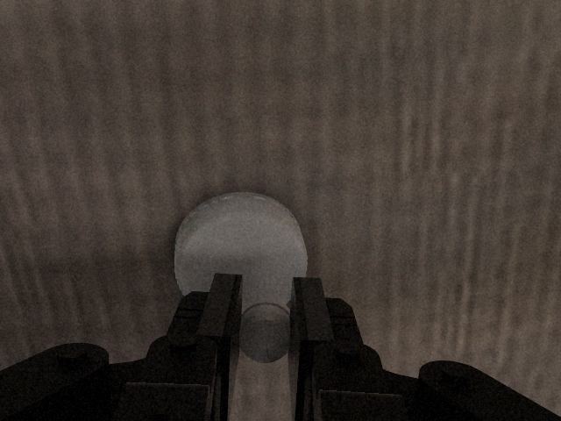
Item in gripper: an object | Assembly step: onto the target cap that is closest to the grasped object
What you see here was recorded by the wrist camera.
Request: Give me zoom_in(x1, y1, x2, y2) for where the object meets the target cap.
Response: zoom_in(140, 140, 390, 390)
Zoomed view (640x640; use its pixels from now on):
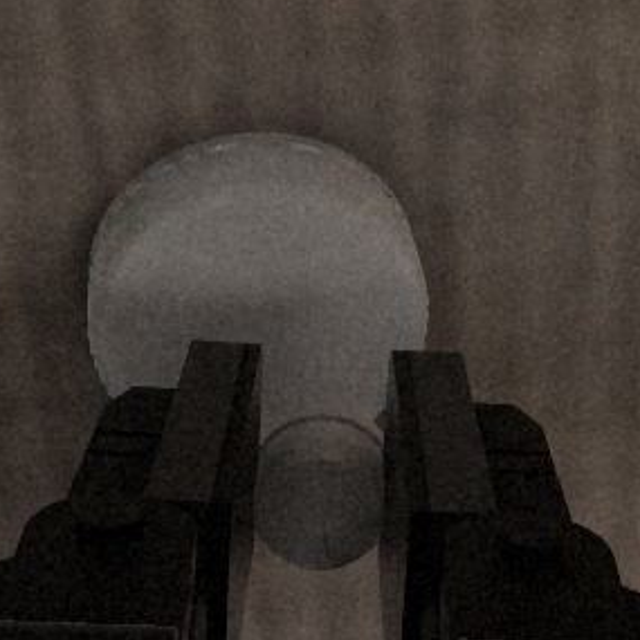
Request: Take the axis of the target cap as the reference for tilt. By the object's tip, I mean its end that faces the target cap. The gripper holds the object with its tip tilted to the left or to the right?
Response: The tip is tilted to the right.
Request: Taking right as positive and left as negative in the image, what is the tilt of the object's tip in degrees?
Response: 7°
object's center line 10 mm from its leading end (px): (319, 514)
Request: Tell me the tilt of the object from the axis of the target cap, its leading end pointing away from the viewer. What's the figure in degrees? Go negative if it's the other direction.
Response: 12
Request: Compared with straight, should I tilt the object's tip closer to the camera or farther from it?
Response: Closer to the camera.
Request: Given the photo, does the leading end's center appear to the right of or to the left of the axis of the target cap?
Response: right
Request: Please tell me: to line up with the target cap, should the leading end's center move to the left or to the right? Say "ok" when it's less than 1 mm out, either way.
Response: left
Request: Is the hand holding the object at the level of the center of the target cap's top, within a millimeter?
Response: no
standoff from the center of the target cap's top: 21.0 mm
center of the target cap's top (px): (261, 335)
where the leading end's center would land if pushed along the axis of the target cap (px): (300, 348)
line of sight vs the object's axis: 27°
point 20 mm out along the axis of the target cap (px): (278, 446)
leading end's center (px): (322, 465)
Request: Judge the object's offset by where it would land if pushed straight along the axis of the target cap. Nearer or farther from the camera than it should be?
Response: farther
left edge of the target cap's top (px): (94, 365)
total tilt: 14°
